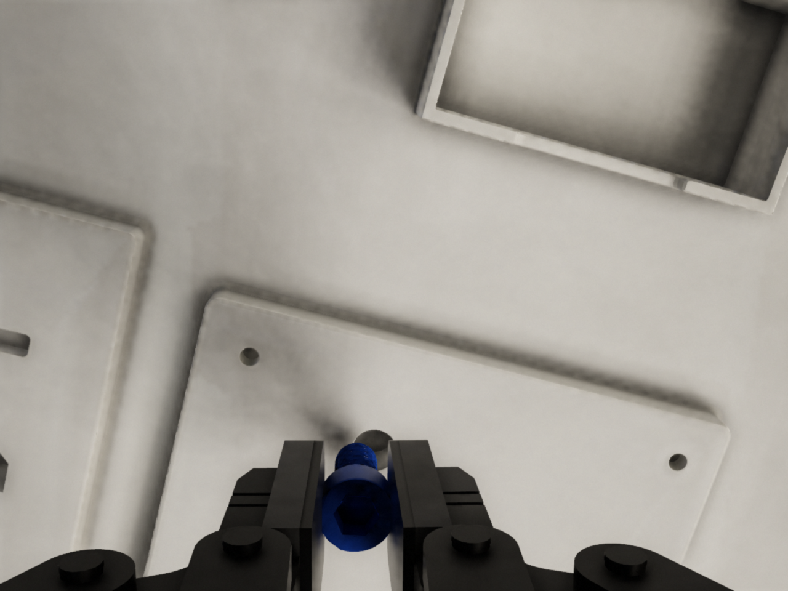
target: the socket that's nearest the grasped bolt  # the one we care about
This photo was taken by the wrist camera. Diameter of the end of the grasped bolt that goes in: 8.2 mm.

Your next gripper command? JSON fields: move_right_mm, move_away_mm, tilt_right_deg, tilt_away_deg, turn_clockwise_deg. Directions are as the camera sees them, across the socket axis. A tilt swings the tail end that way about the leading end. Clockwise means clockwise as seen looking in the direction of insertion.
{"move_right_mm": 3.5, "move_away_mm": 0.0, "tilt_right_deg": -1, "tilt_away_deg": 7, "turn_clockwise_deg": 0}
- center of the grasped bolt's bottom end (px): (356, 462)
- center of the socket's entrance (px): (373, 450)
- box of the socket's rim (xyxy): [352, 430, 395, 470]
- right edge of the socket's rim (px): (395, 450)
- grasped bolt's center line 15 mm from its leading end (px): (356, 488)
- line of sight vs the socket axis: 24 deg
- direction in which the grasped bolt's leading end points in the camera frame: [-0.04, -0.13, 0.99]
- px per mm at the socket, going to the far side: 4.5
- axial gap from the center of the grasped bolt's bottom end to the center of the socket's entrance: 5.6 mm
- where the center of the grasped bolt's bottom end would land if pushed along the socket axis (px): (356, 450)
